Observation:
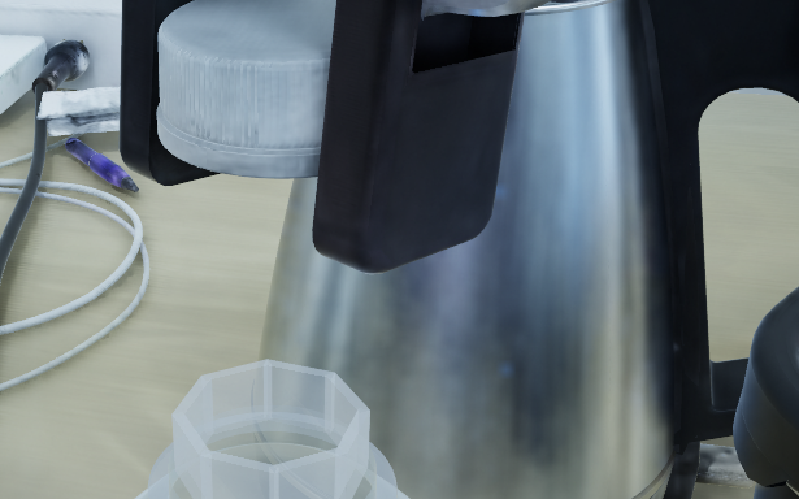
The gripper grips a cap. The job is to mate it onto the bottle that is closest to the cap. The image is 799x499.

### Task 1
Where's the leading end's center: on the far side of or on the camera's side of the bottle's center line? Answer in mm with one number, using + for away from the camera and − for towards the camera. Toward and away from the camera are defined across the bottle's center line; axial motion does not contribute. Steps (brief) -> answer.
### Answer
Leading end at (287, 126), bottle at (270, 411)
Gap along the axis ≈ 33.3 mm
Pushed straight on, it lands at (288, 378)
Its miss has a component of 33.5 px away from the camera
Scale that way ≈ 4.62 px/mm
Offset = 33.5 / 4.62 = 7.3 mm
So: 7.3
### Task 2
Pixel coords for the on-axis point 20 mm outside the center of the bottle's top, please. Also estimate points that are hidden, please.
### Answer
(268, 263)
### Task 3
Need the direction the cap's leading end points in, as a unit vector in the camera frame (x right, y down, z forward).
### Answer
[0.07, 0.86, 0.51]
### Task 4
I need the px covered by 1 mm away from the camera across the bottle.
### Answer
4.8
